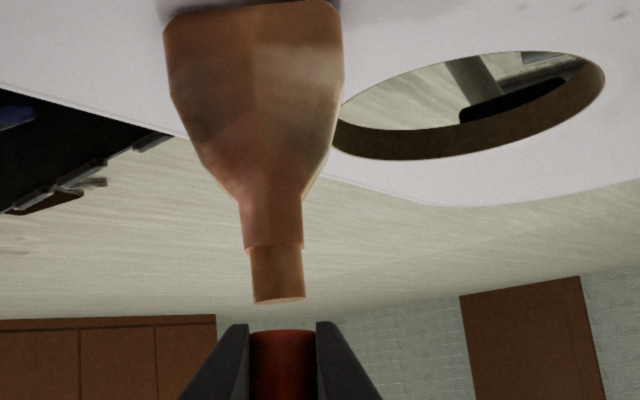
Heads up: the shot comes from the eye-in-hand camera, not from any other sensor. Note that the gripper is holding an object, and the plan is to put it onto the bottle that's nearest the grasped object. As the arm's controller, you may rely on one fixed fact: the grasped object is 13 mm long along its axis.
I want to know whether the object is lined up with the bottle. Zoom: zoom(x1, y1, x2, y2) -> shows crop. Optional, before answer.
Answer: zoom(220, 230, 390, 400)
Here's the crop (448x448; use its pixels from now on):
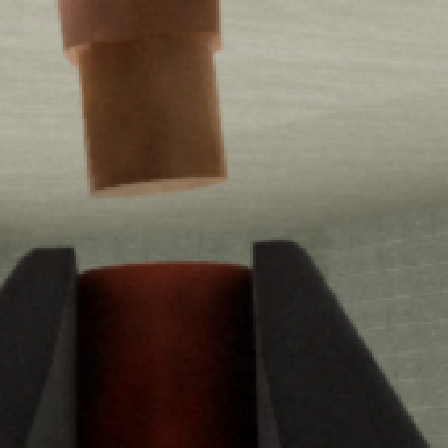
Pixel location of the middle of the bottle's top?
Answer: (158, 187)
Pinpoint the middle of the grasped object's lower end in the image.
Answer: (165, 269)
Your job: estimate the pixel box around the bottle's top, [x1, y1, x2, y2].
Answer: [89, 177, 227, 197]
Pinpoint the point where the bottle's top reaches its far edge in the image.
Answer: (159, 194)
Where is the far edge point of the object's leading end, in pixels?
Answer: (166, 278)
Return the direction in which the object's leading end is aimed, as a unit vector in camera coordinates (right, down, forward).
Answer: [-0.03, -0.95, 0.30]
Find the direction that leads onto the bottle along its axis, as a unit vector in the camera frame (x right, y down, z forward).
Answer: [-0.11, -0.96, 0.25]
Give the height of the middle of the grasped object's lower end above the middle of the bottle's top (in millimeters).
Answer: 5
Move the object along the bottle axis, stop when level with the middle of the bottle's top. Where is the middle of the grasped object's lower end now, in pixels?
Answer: (157, 187)
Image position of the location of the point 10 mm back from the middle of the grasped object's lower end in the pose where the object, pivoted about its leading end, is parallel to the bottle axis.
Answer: (181, 426)
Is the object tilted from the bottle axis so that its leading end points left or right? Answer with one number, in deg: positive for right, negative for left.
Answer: 5
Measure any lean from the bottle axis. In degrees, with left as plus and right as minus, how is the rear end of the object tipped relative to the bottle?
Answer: +5°
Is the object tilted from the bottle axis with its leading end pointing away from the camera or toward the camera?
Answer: Away
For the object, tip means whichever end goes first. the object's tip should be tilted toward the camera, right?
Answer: yes
